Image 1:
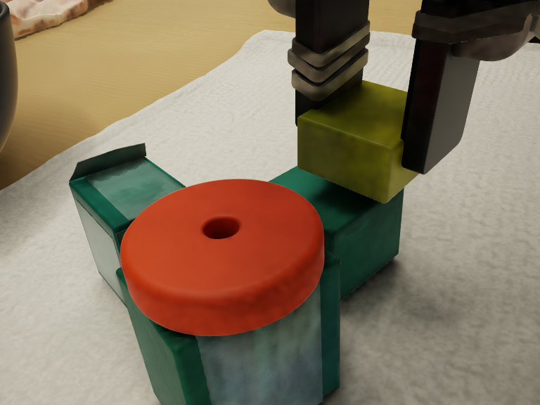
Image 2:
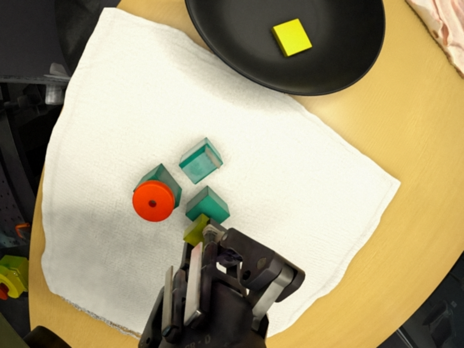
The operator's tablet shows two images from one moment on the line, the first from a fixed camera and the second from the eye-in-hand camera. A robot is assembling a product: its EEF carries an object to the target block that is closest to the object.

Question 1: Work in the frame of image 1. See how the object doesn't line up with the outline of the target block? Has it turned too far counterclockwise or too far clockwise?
counterclockwise
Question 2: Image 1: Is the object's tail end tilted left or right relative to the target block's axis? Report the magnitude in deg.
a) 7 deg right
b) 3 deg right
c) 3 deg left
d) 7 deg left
b
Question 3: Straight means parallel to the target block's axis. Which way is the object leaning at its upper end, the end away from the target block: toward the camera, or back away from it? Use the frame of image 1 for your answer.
Toward the camera
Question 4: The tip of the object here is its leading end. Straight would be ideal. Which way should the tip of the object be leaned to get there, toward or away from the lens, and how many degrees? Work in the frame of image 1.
Toward the lens, 2°
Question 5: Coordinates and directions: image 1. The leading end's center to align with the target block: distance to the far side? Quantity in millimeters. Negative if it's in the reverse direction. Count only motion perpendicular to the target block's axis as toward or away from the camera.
1.4
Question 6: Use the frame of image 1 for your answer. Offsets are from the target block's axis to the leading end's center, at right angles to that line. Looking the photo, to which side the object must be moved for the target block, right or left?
Left
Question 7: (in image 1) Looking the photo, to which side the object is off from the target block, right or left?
Right
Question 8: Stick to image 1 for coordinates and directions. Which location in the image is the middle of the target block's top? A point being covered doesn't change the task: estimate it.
(326, 186)
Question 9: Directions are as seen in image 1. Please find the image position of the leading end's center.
(370, 161)
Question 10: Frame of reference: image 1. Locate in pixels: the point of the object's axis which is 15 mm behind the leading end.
(375, 109)
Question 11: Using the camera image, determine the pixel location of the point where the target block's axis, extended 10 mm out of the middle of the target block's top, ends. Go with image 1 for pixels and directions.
(326, 154)
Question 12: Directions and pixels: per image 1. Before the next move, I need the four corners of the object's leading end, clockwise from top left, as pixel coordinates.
(296, 168), (358, 127), (442, 154), (385, 206)
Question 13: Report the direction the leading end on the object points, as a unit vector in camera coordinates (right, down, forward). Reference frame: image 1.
[0.03, 0.81, 0.58]
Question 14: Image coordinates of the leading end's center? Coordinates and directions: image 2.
(205, 230)
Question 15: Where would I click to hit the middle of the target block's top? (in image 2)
(207, 215)
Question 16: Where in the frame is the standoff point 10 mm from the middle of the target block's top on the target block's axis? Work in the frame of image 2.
(208, 221)
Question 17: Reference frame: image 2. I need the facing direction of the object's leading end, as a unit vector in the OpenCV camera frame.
[-0.08, -0.35, 0.93]
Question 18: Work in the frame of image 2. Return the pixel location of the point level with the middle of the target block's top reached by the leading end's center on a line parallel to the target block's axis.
(204, 225)
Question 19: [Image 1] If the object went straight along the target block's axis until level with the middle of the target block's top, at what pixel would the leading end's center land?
(369, 189)
